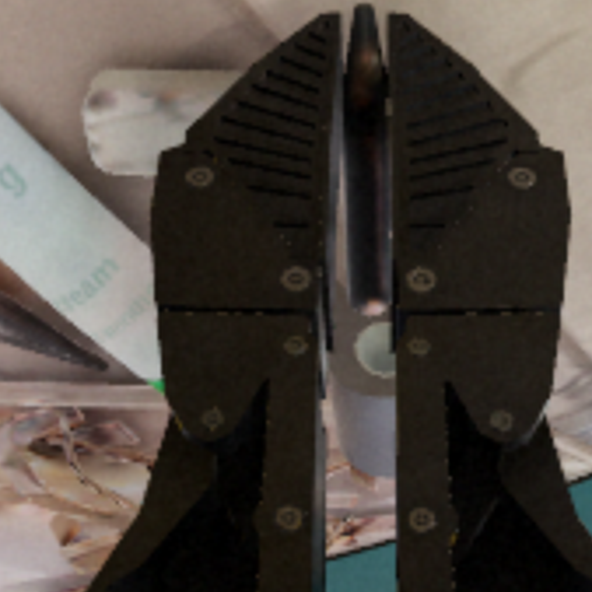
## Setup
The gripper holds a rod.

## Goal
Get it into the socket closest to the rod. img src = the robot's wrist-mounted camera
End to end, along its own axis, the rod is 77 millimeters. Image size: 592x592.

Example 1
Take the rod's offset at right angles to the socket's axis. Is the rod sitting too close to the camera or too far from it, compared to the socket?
Too close
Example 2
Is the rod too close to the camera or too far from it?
Too close
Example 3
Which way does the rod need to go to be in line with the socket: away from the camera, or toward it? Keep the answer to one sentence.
It needs to go away from the camera.
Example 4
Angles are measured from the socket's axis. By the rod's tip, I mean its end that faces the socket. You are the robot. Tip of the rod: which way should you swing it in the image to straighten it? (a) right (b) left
a
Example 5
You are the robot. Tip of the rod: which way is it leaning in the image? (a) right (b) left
b
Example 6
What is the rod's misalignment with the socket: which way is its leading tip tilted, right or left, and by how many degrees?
Left, 2 degrees
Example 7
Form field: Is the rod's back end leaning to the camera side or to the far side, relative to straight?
The back end leans 11° to the far side.
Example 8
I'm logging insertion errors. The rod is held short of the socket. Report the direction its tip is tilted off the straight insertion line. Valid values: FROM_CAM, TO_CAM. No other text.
TO_CAM
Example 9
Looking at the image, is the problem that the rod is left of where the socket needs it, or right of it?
It's left of it.
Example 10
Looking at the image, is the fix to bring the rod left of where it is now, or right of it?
The fix is to bring it right.
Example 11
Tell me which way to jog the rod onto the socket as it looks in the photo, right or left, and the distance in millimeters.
Right, 3 millimeters
